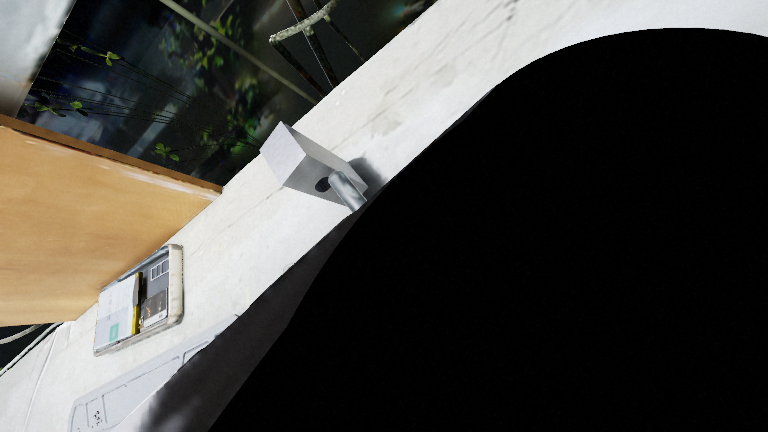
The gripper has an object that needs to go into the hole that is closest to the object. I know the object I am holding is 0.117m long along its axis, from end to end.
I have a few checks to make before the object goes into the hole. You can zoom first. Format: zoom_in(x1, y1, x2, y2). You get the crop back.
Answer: zoom_in(280, 110, 390, 220)
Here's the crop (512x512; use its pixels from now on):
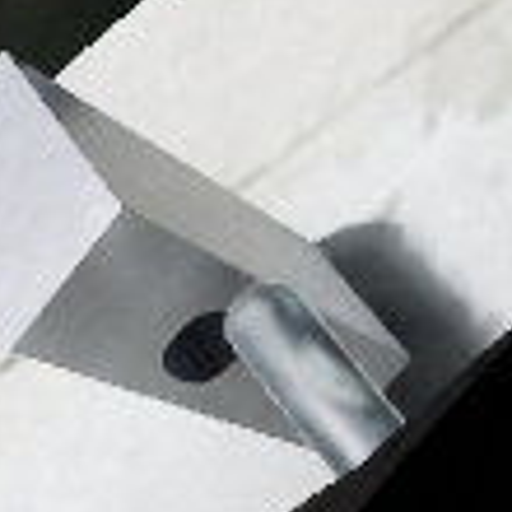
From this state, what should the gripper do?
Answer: Swing the object's rear end 14° toward the viewer, pivoting on its leading end. Move the object 7 mm to the left and 8 mm away from the viewer. Then slide it straight in.
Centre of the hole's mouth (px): [206, 348]
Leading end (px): [252, 301]
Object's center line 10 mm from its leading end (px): [307, 370]
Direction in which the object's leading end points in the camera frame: [-0.62, -0.76, 0.20]
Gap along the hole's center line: 5 mm
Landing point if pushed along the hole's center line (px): [228, 270]
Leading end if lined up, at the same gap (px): [229, 378]
